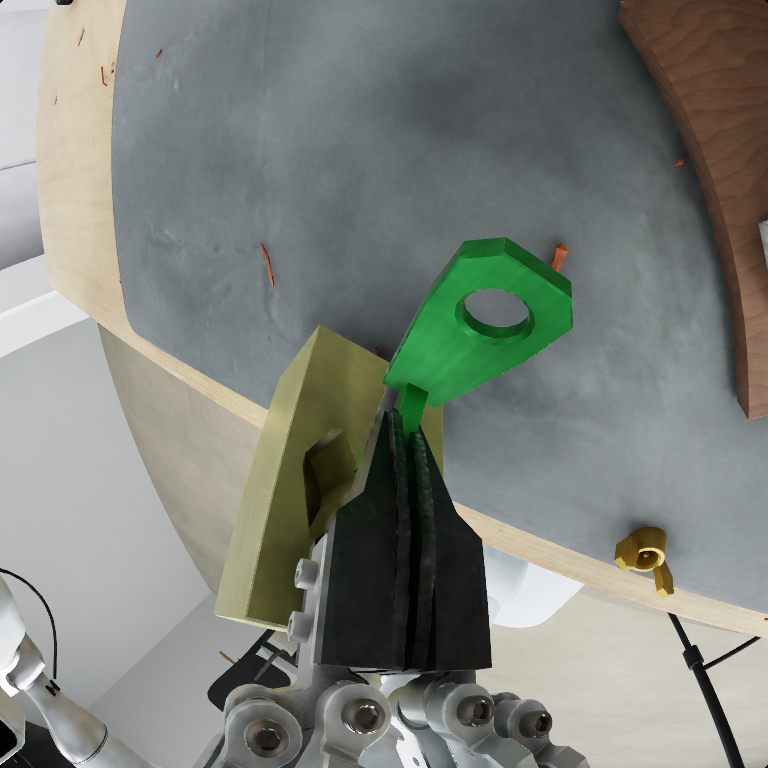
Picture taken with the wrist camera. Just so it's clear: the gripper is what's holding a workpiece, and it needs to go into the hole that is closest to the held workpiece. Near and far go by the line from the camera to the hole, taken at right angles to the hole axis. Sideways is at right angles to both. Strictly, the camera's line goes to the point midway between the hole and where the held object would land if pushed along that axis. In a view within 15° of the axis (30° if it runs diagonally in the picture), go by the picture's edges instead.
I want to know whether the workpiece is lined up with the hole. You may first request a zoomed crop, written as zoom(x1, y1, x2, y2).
zoom(190, 220, 650, 680)
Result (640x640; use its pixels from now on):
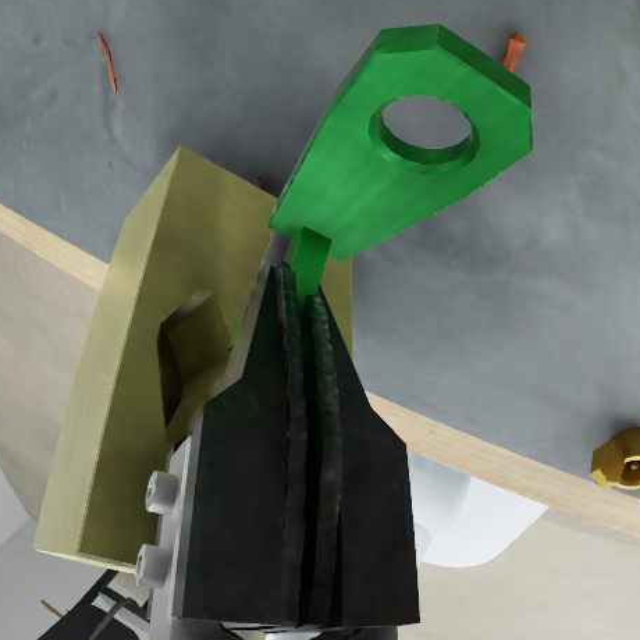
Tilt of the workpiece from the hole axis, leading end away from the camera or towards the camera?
Away
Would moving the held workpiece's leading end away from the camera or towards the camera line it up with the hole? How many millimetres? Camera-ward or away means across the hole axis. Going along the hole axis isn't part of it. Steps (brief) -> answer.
Leading end at [266, 281], hole at [195, 362]
Gap along the axis ≈ 10.6 mm
Pushed straight in, it lands at [241, 301]
Its miss has a component of 72.9 px away from the camera
Scale that way ≈ 3.52 px/mm
Offset = 72.9 / 3.52 = 20.7 mm
Final answer: 20.7 mm towards
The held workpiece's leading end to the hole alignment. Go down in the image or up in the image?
Down
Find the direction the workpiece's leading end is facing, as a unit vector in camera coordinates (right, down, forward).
[-0.34, 0.38, 0.86]
